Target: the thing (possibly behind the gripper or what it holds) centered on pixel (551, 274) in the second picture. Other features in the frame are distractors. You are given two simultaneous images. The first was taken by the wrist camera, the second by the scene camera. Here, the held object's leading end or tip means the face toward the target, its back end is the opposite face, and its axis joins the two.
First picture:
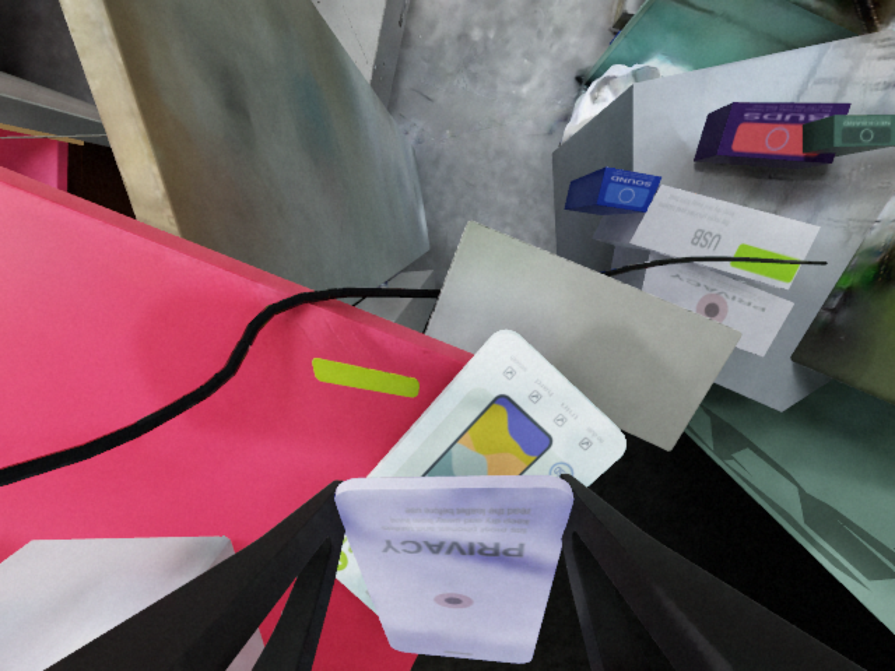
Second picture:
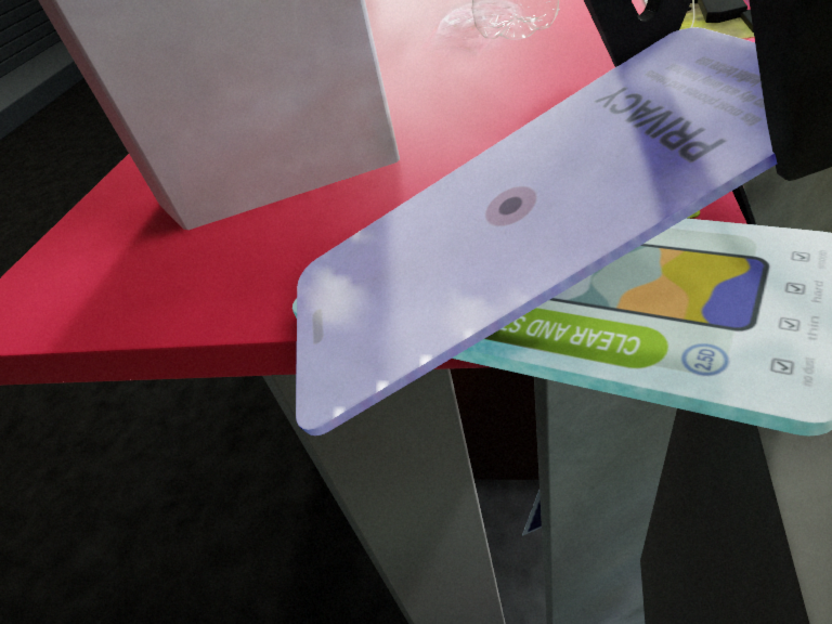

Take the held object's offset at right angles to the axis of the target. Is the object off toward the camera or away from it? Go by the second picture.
toward
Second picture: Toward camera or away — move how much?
6.7 mm away from the camera.
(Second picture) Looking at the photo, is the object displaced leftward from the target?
Yes
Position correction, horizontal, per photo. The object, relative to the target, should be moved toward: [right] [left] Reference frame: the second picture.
Right
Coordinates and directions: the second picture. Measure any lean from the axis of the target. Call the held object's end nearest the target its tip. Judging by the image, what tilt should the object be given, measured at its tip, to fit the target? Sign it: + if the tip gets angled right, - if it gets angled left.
-17.7°
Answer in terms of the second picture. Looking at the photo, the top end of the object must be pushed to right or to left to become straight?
right
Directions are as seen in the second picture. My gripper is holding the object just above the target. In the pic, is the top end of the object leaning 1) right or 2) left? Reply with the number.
2
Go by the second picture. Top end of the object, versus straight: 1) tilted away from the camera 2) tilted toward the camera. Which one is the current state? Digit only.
2
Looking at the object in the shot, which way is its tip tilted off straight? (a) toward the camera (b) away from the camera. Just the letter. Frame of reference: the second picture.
b
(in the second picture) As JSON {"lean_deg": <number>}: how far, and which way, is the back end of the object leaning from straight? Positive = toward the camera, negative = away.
{"lean_deg": 6.2}
